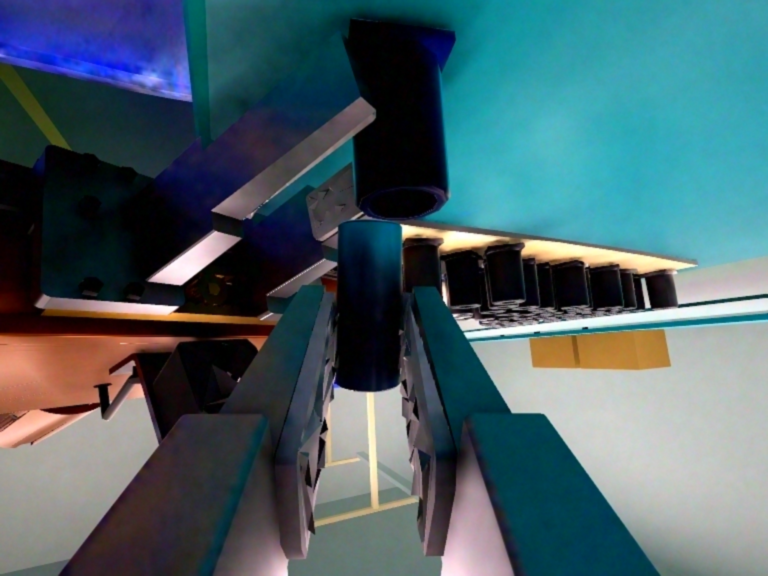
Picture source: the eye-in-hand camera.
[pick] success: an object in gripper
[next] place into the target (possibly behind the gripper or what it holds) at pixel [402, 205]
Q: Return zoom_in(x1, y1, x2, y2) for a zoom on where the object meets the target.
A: zoom_in(200, 90, 550, 440)
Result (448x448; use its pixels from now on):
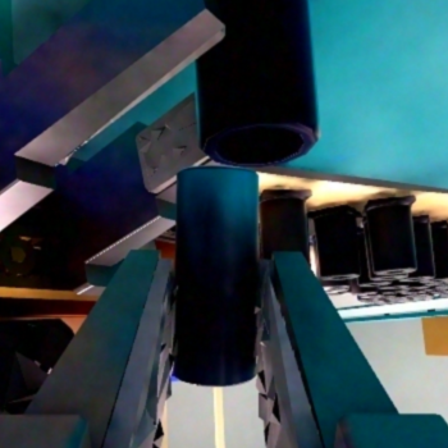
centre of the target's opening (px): [259, 147]
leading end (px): [217, 172]
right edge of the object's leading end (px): [259, 173]
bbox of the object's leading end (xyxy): [176, 164, 259, 179]
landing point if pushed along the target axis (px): [216, 144]

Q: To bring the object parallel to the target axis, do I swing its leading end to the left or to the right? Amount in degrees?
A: 4° left

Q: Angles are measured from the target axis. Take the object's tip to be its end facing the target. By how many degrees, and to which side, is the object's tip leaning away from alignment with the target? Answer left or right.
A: 4 degrees, right

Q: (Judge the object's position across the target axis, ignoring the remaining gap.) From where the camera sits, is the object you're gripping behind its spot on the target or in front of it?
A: In front

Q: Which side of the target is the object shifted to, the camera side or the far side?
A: The camera side, 2.0 mm.

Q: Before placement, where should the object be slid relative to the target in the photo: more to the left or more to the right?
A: It should be slid more to the right.

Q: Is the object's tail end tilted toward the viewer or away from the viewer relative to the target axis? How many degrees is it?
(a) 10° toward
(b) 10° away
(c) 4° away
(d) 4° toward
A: b

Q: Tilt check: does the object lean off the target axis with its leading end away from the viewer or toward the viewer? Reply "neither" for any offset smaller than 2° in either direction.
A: toward
